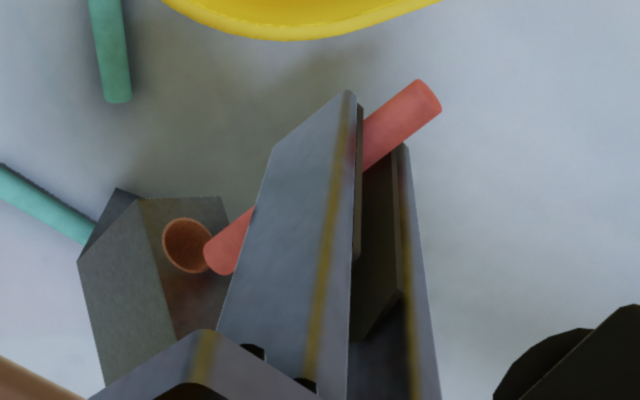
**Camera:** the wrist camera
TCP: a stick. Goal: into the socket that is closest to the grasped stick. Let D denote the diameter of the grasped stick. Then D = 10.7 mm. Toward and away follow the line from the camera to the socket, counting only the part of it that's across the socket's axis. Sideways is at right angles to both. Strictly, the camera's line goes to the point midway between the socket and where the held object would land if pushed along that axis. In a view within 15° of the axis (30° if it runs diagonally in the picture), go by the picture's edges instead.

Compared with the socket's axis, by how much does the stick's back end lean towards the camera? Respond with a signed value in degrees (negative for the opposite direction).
-14
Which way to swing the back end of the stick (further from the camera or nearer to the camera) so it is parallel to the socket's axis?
Nearer
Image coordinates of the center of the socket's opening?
(189, 244)
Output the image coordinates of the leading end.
(217, 258)
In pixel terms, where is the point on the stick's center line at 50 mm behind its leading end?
(352, 154)
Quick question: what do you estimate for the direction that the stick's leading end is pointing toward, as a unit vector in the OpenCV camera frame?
[-0.72, 0.54, 0.44]
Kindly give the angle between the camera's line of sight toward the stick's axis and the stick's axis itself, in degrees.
53°
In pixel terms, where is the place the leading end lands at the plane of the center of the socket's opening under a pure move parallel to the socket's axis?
(207, 266)
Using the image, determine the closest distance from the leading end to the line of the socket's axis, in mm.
7.8 mm
